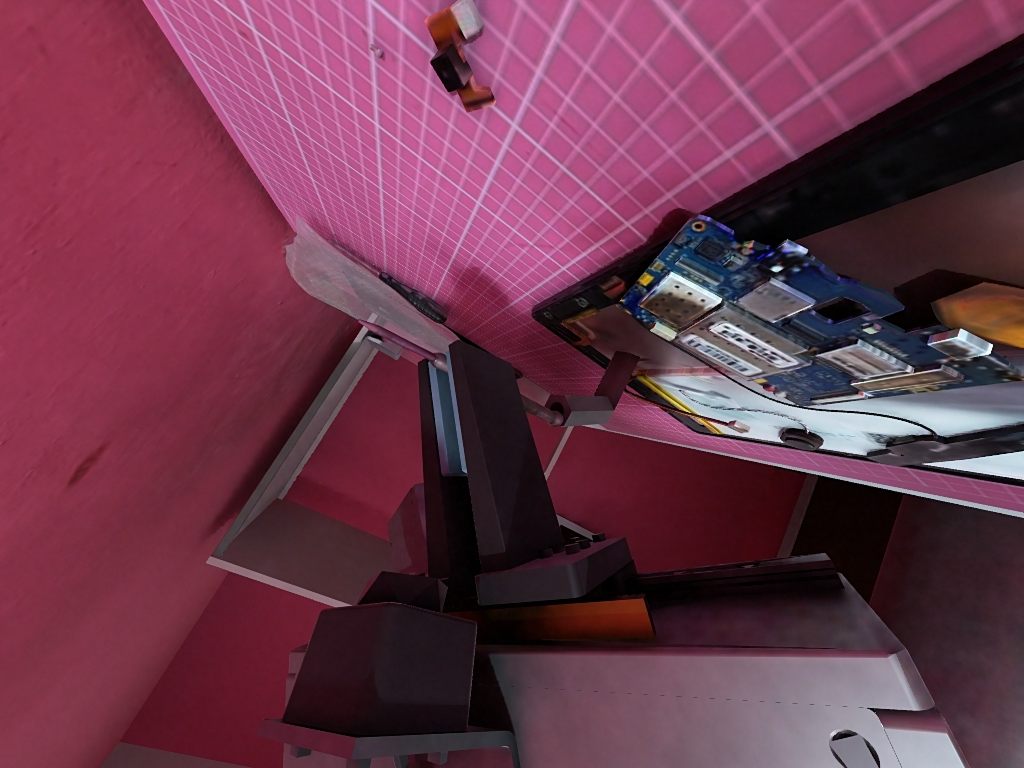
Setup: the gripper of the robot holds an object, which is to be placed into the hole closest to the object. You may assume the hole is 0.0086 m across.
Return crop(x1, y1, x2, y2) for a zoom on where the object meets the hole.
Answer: crop(490, 360, 590, 460)
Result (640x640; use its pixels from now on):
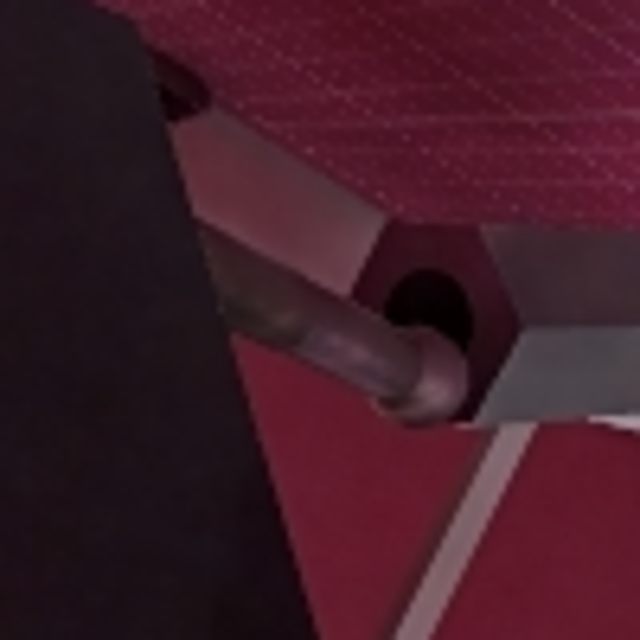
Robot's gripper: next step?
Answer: Tilt the object's tail end 15° toward the bottom of the picture and 8° away from the viewer, pivoting on its leading end. Shift the object 4.8 mm toward the top of the picture and 1.8 mm away from the viewer. Then push it straight in.
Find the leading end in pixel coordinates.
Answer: x=429, y=383
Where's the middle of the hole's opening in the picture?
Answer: x=427, y=322
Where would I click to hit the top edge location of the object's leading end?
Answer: x=432, y=335
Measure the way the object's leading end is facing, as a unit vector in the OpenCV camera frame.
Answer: [0.57, 0.31, 0.76]
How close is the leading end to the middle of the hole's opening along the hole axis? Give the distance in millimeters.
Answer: 2.8 mm
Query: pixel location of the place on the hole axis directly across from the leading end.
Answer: x=407, y=322
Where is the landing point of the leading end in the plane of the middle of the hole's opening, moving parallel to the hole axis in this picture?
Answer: x=449, y=382
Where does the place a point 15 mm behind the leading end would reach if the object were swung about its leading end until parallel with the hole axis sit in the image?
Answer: x=308, y=389
